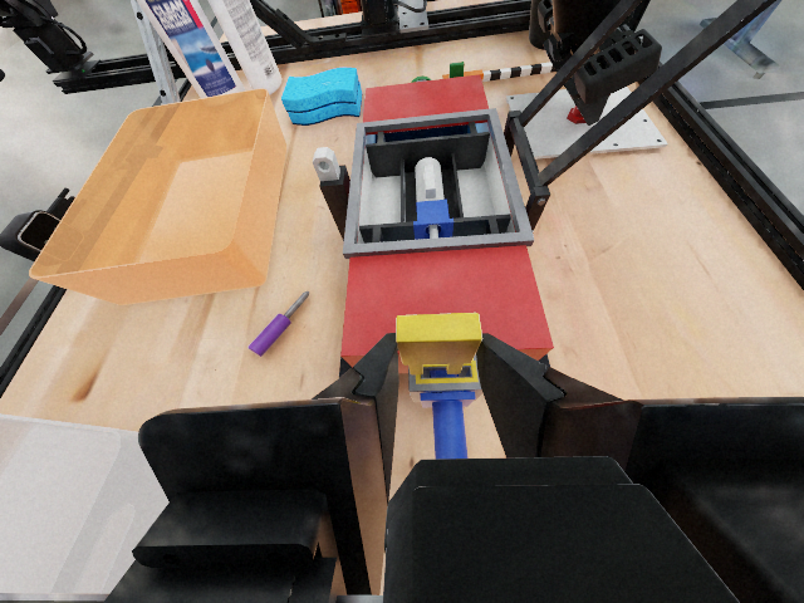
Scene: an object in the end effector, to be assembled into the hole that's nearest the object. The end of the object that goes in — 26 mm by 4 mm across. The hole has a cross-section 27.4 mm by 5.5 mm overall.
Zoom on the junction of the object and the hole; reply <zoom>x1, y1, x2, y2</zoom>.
<zoom>370, 300, 500, 430</zoom>
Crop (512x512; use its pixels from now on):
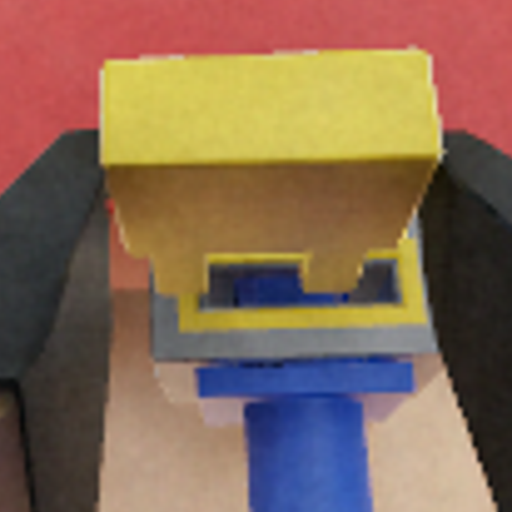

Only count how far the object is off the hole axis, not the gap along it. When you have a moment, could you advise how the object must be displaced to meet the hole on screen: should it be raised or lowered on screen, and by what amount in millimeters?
Raised, 1 mm

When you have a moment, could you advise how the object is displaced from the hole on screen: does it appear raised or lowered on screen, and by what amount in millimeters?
Lowered, 1 mm

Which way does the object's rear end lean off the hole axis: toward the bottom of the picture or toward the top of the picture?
up

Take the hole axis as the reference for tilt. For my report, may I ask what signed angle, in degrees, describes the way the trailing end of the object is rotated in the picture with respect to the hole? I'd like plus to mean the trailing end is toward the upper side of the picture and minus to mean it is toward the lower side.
+2°

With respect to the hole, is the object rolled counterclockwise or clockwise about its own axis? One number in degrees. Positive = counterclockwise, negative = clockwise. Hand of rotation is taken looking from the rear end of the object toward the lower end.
0

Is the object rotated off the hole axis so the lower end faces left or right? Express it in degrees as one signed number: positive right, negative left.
-1

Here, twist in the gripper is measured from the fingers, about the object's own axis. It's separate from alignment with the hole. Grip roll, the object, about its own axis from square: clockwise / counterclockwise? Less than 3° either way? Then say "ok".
ok
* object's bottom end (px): [254, 286]
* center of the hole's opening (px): [297, 284]
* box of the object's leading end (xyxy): [164, 275, 345, 297]

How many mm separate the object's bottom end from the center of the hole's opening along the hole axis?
Unclear when looking along the axis: probably 0 to 10 mm. A side view would settle it.
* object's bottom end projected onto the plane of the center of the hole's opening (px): [253, 294]
